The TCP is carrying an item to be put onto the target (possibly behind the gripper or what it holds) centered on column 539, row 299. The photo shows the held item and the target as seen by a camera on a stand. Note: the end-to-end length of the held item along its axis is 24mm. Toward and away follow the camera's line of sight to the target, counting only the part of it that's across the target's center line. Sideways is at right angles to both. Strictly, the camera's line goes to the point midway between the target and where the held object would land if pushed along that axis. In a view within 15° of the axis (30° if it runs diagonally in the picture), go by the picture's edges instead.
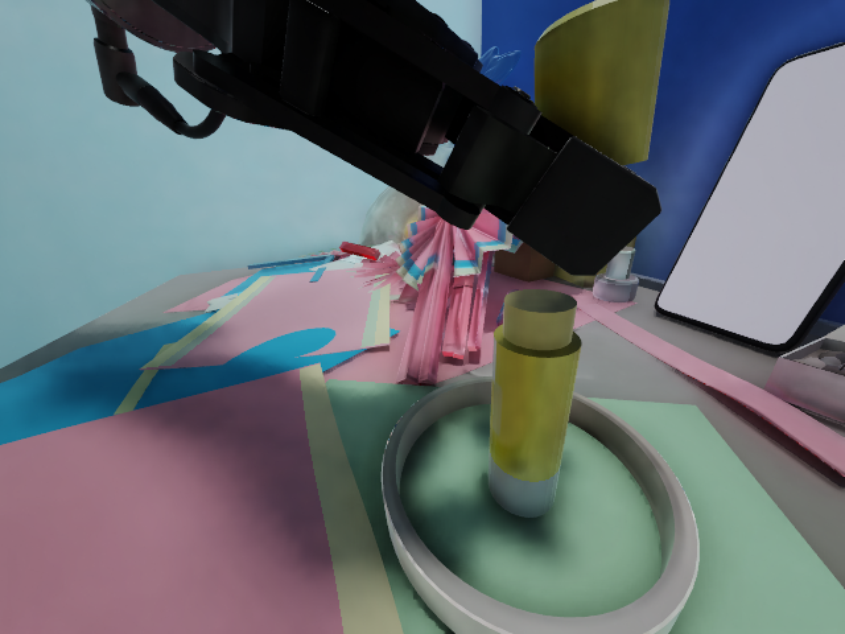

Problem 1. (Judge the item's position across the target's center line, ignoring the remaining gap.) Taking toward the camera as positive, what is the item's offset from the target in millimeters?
-7 mm
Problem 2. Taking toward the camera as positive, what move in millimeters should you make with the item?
7 mm
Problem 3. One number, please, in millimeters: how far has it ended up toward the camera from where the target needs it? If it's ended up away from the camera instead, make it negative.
-7 mm
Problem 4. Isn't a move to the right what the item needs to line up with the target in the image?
No
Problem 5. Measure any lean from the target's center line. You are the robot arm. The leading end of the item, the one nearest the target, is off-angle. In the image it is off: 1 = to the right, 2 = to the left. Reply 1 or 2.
1
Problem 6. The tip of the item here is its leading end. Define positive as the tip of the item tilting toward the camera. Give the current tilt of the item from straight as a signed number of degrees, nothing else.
-4
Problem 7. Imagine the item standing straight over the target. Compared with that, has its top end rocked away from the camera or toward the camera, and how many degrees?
Toward the camera, 4 degrees.
